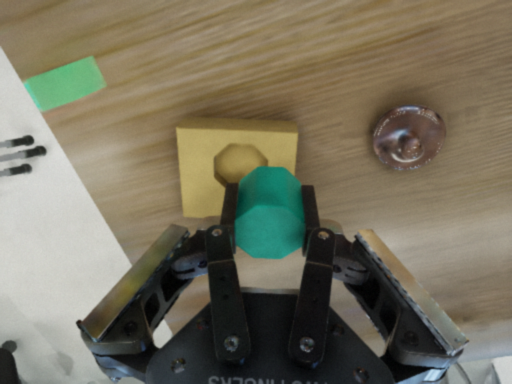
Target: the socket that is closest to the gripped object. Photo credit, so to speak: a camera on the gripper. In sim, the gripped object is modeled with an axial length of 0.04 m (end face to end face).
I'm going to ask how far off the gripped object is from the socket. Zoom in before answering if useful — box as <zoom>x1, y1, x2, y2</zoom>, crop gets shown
<zoom>180, 110, 400, 330</zoom>
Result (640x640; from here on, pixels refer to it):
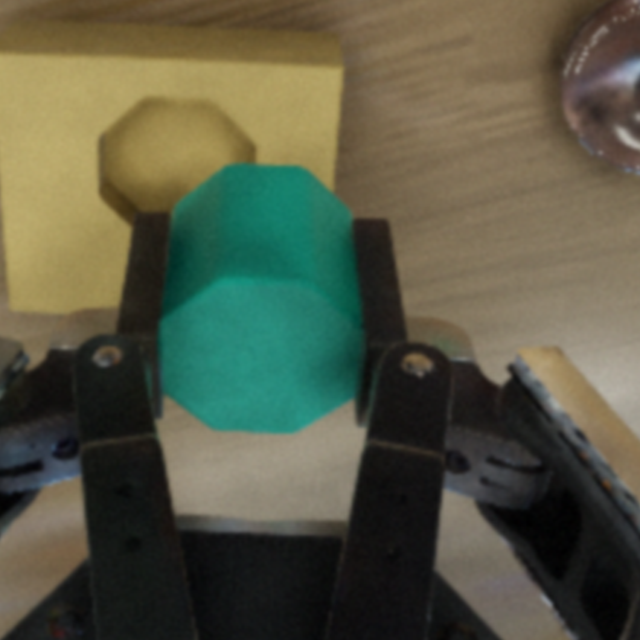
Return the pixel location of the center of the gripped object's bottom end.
(260, 238)
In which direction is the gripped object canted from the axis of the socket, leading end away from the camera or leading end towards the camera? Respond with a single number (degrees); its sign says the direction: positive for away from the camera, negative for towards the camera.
-6
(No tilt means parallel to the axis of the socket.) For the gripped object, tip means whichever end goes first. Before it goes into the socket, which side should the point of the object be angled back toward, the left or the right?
It should be angled back toward the right.
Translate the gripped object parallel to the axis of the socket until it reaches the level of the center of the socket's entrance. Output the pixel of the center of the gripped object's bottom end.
(263, 175)
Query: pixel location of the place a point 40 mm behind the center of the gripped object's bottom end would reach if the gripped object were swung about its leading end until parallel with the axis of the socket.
(256, 340)
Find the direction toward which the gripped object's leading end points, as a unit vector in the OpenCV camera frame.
[0.04, -0.56, 0.83]
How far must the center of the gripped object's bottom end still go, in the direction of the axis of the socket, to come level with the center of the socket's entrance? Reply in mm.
33.8 mm
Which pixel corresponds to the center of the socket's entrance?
(176, 171)
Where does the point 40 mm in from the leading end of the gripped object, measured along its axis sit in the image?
(259, 361)
